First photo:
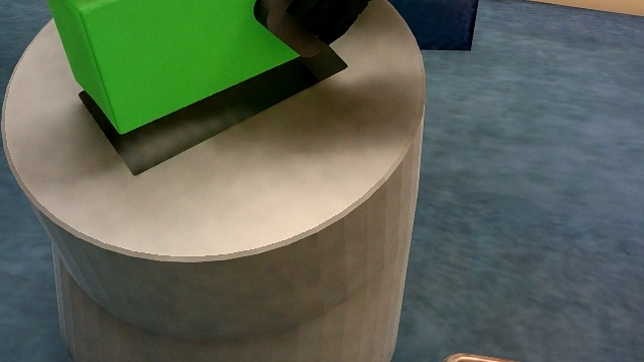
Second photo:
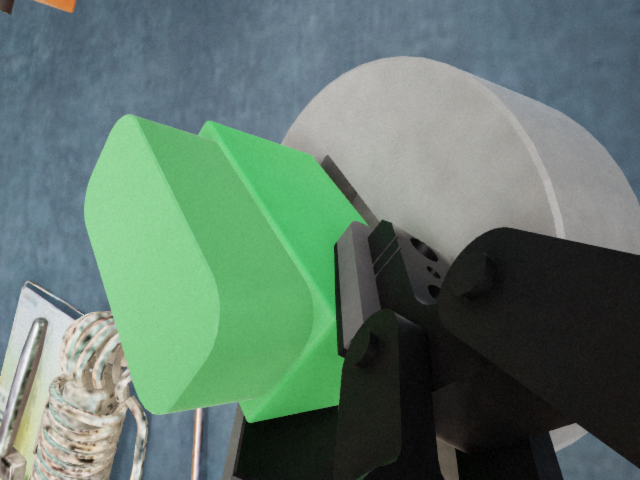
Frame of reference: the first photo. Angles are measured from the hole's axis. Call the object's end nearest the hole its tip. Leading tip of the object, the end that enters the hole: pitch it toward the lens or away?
Away
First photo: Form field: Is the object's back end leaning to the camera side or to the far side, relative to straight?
The back end leans 11° to the far side.
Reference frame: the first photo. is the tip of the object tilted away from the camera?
no
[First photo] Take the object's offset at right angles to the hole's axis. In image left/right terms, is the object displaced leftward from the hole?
Yes
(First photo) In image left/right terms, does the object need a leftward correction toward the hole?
No
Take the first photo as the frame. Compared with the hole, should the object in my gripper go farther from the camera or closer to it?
It should go closer to the camera.
